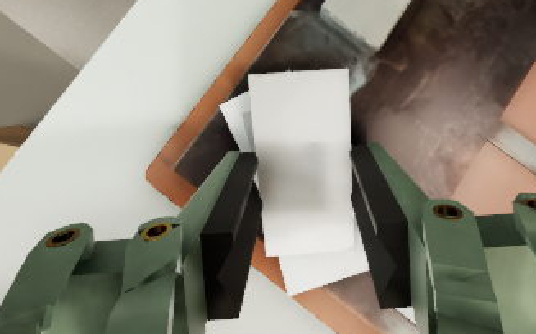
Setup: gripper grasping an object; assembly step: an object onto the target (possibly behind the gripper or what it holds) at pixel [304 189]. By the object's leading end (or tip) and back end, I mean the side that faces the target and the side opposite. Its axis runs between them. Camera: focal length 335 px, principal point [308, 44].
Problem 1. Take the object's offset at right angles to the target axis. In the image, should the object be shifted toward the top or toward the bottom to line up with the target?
Toward the bottom
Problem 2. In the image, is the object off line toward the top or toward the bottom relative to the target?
Toward the top
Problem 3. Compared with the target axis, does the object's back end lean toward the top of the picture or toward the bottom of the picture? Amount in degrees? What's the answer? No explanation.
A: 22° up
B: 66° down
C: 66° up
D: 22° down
D
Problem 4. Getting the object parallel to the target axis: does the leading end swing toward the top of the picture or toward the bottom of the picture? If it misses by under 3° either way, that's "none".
down
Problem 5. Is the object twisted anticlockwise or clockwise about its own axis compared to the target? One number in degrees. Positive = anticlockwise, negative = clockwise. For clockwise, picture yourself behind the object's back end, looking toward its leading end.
-12
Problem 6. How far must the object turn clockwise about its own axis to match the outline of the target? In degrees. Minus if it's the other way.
-12
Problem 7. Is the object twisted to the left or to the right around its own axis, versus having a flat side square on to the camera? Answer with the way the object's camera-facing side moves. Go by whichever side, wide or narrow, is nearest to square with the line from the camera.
left
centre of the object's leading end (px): [304, 166]
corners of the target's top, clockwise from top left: [240, 112], [320, 89], [372, 270], [287, 297]
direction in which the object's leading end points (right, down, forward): [-0.03, -0.22, 0.97]
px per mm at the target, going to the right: 2.4
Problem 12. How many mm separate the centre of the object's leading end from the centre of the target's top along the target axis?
Hard to tell when looking along the axis: probably 13 to 29 mm. A side view would settle it.
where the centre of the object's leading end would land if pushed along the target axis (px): [304, 158]
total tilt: 22°
